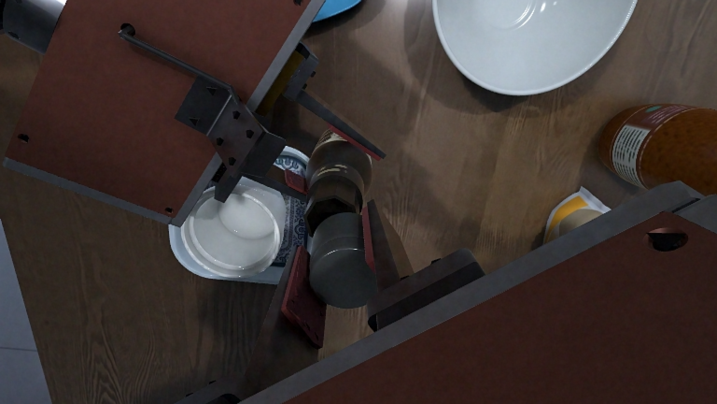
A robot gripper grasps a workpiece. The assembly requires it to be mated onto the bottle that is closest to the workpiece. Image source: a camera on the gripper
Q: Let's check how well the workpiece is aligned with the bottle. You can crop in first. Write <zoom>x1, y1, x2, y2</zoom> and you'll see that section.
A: <zoom>260, 140, 410, 290</zoom>
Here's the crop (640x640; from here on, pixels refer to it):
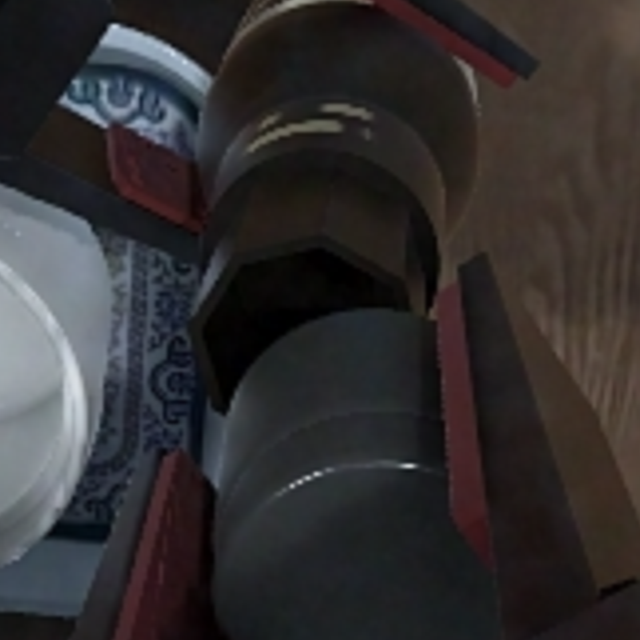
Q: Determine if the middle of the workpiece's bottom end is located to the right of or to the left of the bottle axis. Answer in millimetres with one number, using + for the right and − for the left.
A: +8.1
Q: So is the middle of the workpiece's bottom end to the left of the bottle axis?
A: No
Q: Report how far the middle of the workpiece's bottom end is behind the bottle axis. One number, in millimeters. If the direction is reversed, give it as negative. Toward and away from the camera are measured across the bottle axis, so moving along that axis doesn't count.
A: +7.4
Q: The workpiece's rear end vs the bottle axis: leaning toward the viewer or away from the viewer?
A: Away
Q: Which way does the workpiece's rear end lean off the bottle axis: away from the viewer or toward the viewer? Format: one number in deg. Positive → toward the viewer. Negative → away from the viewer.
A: -3
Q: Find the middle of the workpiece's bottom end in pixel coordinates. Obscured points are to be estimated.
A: (373, 441)
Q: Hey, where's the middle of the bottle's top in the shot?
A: (306, 346)
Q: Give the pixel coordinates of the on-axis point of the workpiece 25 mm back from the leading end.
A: (379, 587)
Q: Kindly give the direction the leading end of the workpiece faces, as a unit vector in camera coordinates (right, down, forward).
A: [-0.05, -0.42, 0.91]
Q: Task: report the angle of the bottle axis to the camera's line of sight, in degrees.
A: 25 degrees
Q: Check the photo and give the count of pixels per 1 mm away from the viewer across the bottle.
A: 8.5
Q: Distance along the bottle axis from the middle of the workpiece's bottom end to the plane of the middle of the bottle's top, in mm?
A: 5.8 mm
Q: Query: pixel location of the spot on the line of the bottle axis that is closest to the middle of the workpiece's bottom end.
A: (303, 370)
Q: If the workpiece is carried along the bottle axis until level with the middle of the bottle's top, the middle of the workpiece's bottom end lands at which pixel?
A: (374, 416)
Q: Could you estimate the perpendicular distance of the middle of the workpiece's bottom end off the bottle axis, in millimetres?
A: 11.0 mm
